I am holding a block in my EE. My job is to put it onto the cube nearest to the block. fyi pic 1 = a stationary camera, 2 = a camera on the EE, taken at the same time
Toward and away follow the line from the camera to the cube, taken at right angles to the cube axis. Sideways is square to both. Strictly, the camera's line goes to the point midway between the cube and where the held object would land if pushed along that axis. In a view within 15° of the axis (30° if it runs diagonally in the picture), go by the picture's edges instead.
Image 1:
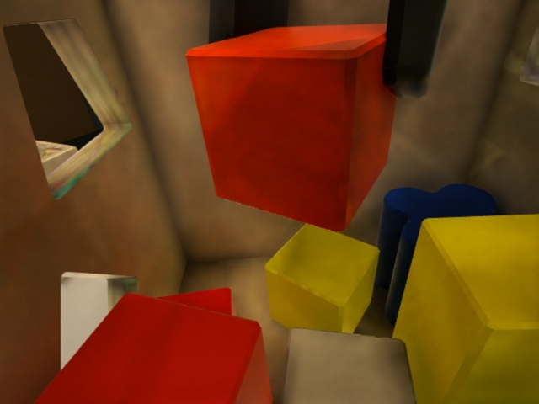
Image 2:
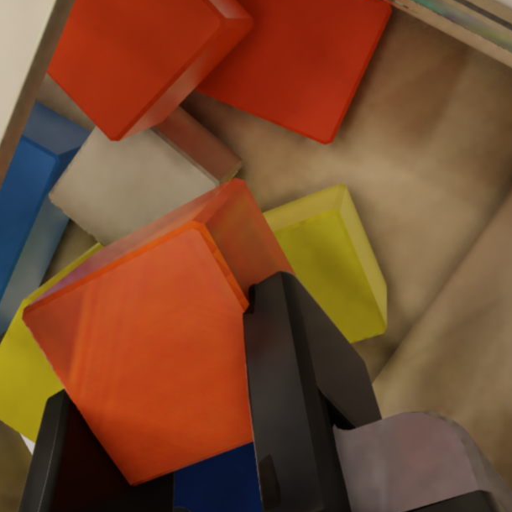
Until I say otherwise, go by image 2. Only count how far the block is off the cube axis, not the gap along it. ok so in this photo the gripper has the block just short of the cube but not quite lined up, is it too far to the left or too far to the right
too far to the left
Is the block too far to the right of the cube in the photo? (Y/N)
N
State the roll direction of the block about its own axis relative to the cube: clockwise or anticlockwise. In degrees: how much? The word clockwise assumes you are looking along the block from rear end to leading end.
Anticlockwise, 6°
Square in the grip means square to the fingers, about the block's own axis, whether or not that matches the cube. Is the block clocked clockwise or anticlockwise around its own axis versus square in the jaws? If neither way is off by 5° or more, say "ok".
ok
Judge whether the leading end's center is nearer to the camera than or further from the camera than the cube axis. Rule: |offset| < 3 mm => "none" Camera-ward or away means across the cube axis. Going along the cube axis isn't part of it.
Nearer
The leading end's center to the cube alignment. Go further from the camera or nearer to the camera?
Further
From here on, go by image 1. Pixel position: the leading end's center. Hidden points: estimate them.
(304, 180)
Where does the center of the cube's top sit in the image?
(322, 256)
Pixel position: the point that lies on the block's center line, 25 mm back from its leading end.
(301, 56)
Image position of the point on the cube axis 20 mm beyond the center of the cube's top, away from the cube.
(323, 207)
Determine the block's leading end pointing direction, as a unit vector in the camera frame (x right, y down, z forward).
[0.08, 0.82, 0.56]
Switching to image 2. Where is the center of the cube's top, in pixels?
(298, 293)
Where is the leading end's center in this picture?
(207, 291)
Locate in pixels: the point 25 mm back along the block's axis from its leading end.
(165, 355)
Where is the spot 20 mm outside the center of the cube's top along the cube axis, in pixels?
(286, 329)
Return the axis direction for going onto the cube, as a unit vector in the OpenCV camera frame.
[0.27, -0.30, 0.92]
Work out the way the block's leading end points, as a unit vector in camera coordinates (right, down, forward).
[0.26, -0.29, 0.92]
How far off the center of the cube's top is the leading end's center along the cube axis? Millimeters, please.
39.6 mm
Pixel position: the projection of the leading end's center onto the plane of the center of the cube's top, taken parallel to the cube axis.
(249, 228)
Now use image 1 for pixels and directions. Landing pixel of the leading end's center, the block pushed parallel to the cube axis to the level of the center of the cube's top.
(305, 296)
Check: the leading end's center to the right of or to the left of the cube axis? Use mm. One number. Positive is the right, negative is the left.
-5.0
